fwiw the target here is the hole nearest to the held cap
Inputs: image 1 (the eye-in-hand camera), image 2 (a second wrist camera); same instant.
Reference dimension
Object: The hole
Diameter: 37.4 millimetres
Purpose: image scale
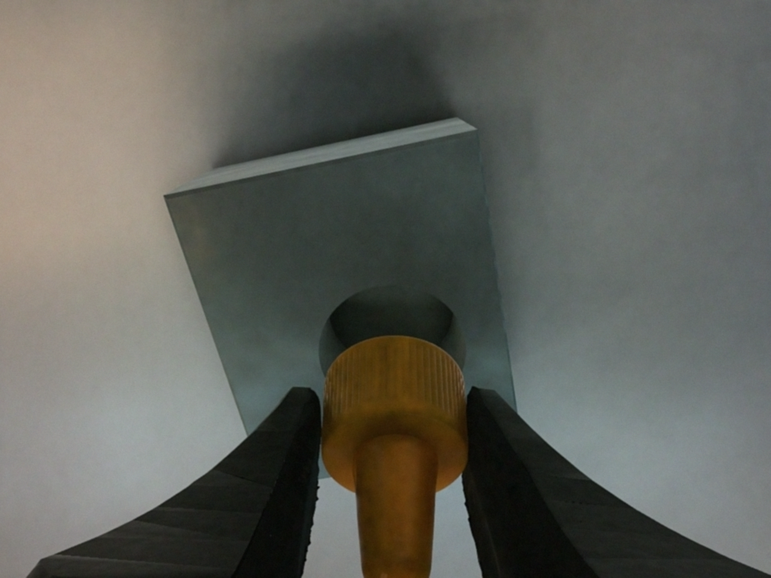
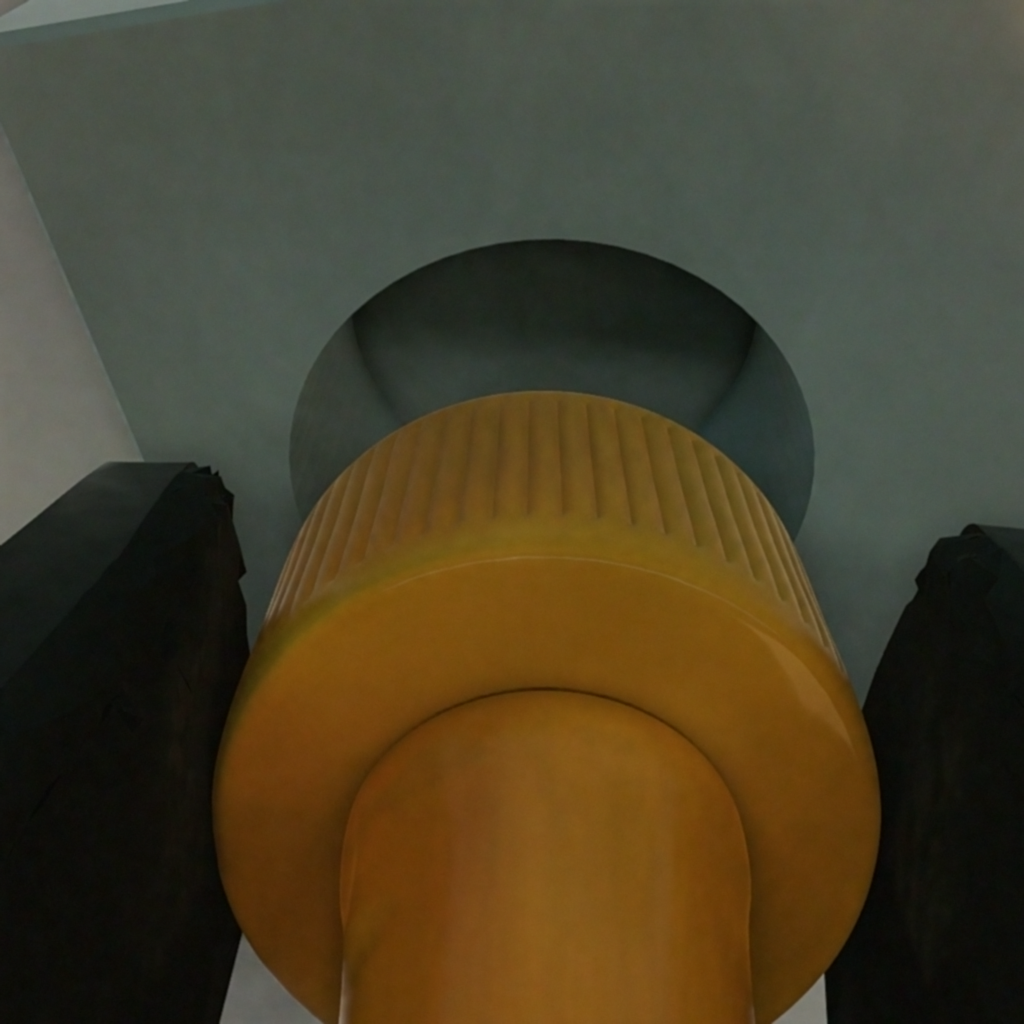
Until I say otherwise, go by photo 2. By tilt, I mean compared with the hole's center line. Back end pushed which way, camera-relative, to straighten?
Away from the camera.

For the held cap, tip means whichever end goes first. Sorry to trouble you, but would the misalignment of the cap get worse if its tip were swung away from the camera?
Yes

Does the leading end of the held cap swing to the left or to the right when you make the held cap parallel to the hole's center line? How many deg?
right, 1°

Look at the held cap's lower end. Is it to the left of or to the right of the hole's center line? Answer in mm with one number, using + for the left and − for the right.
0.2
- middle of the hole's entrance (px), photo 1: (392, 353)
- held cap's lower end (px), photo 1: (394, 386)
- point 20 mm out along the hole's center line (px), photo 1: (393, 395)
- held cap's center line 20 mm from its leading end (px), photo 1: (395, 460)
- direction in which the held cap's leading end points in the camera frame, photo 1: [0.00, -0.59, 0.81]
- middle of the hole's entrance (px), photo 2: (549, 486)
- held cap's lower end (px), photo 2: (541, 641)
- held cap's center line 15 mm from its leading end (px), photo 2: (543, 789)
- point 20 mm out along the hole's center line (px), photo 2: (544, 686)
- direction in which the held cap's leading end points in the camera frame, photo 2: [0.02, -0.36, 0.93]
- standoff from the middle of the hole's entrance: 16.2 mm
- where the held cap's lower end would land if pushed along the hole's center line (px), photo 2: (545, 486)
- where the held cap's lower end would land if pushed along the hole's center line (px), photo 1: (393, 353)

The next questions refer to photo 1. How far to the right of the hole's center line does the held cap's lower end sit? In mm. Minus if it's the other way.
0.2
